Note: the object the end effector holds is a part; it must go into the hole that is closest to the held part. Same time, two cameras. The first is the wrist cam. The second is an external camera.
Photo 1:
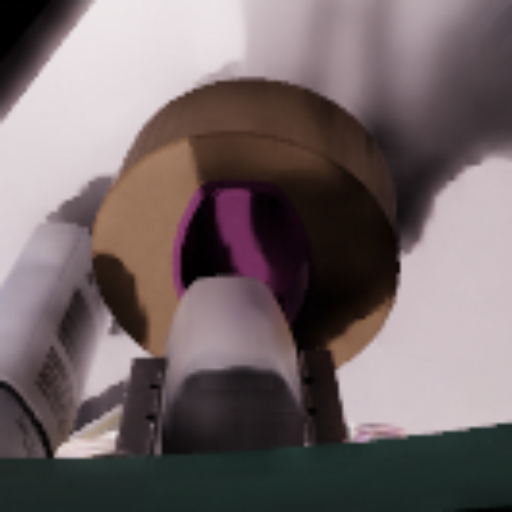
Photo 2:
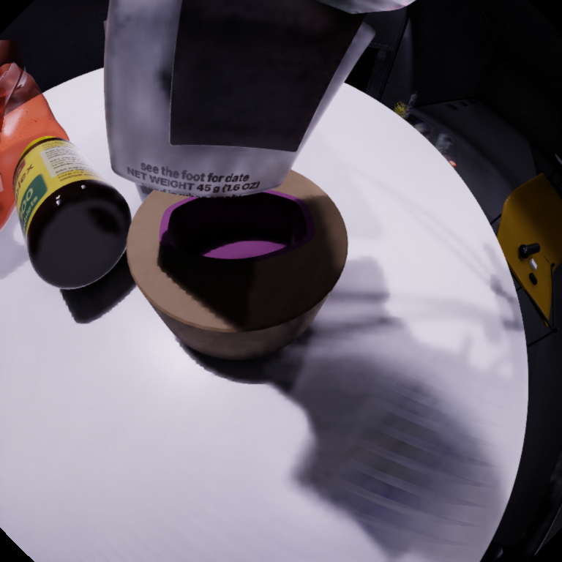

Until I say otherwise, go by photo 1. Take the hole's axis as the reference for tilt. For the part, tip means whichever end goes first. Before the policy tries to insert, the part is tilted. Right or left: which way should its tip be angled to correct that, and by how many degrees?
Right, 6 degrees

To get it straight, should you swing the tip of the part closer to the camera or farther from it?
closer

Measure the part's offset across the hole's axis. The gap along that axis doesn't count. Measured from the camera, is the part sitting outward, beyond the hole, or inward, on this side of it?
Outward

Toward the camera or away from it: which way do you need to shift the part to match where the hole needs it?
Toward

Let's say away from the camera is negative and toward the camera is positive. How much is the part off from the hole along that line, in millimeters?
-9.7 mm
